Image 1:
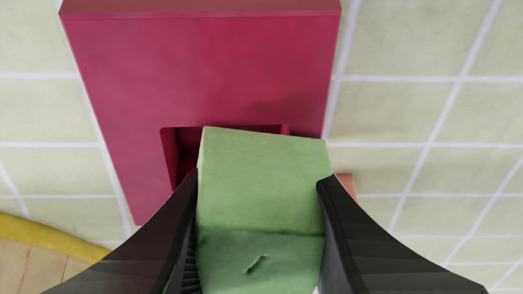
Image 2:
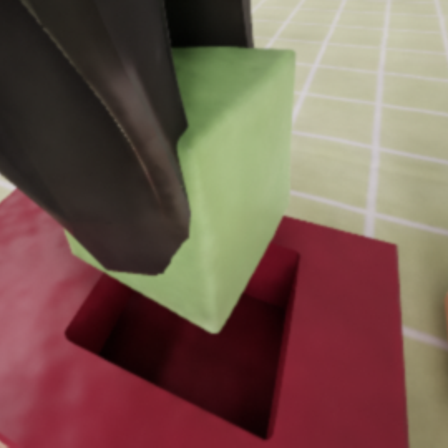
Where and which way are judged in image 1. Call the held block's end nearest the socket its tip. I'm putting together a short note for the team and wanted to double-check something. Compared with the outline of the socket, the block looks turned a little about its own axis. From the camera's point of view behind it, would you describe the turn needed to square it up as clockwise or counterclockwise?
Counterclockwise
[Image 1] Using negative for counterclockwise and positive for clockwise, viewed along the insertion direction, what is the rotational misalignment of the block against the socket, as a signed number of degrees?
+10.9°
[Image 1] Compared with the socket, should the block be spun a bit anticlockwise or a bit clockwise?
anticlockwise
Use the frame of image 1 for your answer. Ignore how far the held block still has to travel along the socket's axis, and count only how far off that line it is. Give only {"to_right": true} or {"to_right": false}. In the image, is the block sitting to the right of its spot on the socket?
{"to_right": true}
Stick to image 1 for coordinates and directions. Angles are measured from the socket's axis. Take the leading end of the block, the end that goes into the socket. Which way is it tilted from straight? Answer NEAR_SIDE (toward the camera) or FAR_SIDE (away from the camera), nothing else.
FAR_SIDE
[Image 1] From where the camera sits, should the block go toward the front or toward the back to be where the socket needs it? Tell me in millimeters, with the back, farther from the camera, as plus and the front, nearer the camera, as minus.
+6 mm
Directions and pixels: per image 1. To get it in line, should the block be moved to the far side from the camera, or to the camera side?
To the far side from the camera, 6 mm.
